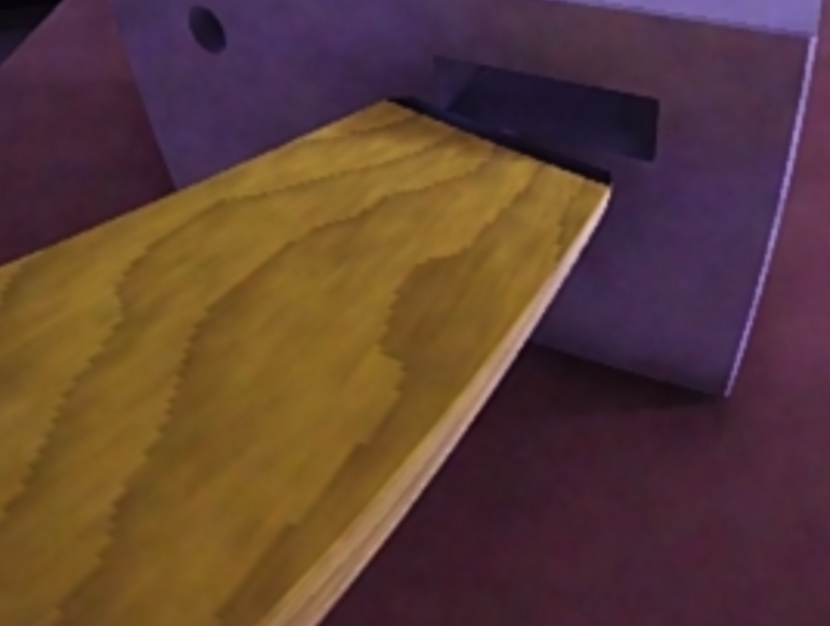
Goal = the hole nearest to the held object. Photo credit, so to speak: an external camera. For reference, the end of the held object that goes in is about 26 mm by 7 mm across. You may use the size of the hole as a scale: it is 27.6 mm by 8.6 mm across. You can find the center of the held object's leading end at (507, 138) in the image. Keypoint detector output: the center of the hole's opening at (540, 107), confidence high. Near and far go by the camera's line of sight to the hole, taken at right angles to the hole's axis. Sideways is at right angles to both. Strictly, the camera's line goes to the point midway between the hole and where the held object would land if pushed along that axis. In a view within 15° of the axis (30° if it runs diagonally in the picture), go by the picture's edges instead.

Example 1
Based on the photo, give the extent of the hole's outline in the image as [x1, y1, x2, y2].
[432, 54, 659, 162]
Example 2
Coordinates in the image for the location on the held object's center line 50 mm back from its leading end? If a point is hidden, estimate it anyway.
(153, 430)
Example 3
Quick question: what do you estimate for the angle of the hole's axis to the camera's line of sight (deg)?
41.7 degrees
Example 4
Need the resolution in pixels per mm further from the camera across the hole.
6.6
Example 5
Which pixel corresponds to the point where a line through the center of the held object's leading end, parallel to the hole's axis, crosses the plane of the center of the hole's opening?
(532, 104)
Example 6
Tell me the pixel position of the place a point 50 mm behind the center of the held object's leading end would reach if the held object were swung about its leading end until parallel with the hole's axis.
(182, 523)
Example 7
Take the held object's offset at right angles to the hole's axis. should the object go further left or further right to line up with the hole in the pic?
further right
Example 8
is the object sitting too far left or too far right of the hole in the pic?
too far left
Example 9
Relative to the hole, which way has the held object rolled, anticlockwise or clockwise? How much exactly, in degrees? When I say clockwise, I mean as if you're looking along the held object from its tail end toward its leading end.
Clockwise, 9.9 degrees
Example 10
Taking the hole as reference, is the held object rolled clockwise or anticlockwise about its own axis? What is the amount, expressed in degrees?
Clockwise, 9.9 degrees
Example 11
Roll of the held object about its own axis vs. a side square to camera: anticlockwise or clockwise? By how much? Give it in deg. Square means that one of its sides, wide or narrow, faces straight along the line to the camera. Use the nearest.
Anticlockwise, 30.3 degrees
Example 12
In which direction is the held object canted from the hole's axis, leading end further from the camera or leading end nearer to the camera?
Further
